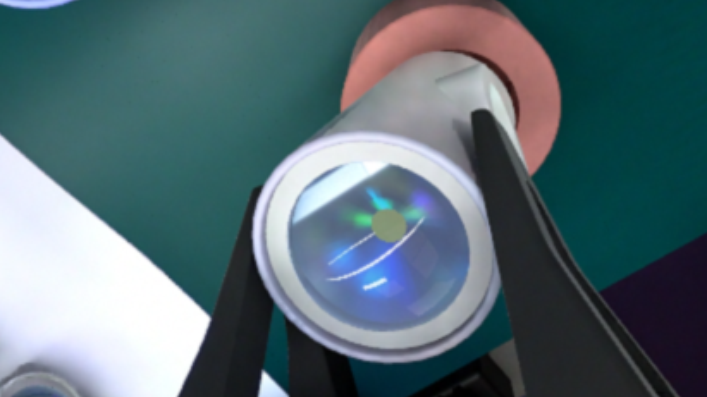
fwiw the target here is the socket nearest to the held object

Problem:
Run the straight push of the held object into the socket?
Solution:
No. Tilt the held object's back end 10° right and 9° farther from the camera, pivoting on its leading end. Shift the held object 3.0 mm right and 3.0 mm farther from the camera. Then guide it straight in.
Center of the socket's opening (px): (451, 117)
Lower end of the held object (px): (443, 122)
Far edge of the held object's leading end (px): (455, 187)
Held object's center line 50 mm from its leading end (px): (416, 172)
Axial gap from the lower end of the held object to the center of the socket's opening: 10.2 mm
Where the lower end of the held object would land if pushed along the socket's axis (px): (441, 111)
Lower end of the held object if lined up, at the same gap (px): (453, 128)
